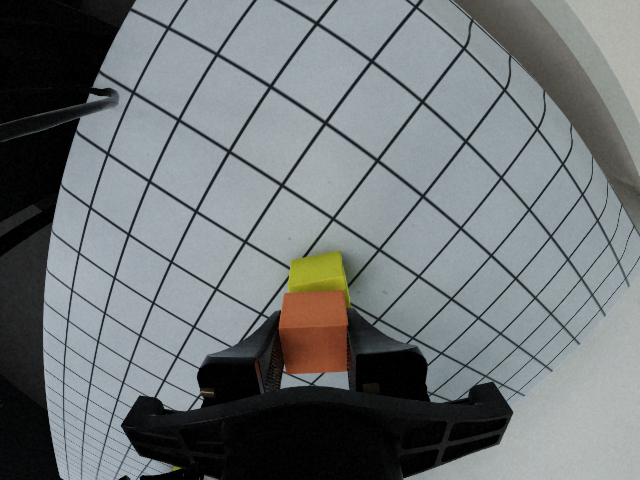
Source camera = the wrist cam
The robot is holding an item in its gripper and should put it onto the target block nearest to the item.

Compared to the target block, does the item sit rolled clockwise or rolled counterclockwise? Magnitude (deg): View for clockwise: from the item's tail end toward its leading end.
Clockwise, 9°

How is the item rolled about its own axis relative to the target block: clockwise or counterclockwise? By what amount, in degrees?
Clockwise, 9°

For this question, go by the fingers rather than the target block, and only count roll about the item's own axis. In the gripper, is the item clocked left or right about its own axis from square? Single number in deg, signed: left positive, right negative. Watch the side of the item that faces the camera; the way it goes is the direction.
0

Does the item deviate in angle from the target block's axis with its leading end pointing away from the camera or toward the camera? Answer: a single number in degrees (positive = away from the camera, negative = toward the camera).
2

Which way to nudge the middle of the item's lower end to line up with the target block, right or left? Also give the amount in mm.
Right, 3.9 mm

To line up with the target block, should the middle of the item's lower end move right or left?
Right

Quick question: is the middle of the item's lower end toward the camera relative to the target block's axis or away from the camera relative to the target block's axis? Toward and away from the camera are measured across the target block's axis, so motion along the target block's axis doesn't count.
Away

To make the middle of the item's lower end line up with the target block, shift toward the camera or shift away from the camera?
Toward
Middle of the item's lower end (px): (315, 314)
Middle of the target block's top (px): (321, 305)
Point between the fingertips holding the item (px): (314, 327)
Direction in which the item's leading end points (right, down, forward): [-0.01, -0.39, 0.92]
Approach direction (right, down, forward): [-0.02, -0.42, 0.91]
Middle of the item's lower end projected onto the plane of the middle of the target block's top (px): (315, 309)
